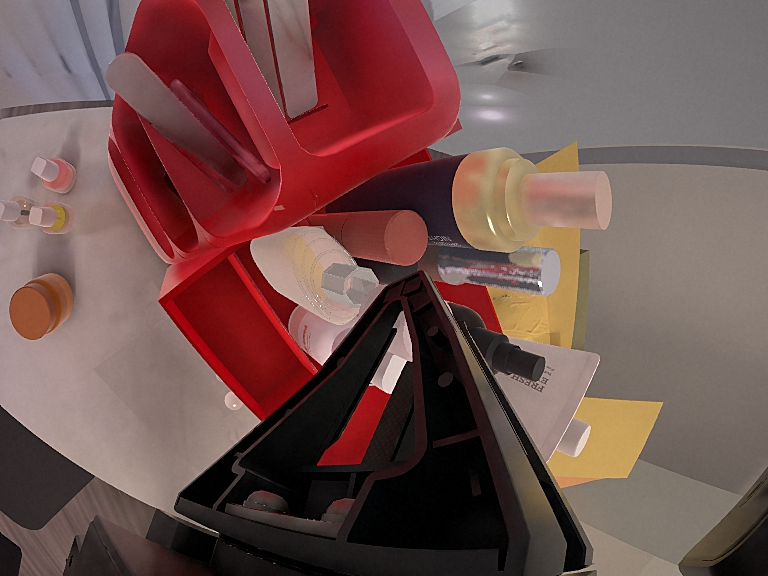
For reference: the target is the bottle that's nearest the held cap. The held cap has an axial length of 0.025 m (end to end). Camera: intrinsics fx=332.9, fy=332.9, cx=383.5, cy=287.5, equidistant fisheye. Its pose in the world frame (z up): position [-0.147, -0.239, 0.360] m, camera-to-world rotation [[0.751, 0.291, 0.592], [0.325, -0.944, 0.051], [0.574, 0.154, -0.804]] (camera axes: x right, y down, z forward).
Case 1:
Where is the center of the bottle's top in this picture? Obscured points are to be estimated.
[361, 288]

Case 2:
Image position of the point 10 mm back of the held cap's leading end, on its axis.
[402, 320]

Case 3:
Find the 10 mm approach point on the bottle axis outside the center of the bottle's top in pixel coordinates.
[375, 292]

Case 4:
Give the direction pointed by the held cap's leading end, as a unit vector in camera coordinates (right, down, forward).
[-0.55, -0.11, 0.83]

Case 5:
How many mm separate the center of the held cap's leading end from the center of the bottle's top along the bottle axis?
18.9 mm

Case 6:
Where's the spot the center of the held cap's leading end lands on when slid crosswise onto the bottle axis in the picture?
[390, 296]

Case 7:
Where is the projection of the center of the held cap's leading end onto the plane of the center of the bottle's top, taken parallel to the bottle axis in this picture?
[356, 304]

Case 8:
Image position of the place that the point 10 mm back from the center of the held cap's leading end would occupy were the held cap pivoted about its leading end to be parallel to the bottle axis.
[403, 322]

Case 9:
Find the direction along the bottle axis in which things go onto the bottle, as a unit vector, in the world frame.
[0.00, 0.00, -1.00]

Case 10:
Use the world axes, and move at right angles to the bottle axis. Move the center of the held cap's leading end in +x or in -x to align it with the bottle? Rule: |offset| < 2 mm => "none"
none

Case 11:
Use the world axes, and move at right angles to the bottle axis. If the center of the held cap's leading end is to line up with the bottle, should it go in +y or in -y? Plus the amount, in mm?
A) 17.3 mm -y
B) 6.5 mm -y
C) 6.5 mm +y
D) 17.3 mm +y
C

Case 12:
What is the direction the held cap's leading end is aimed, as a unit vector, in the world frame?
[0.04, -0.03, -1.00]
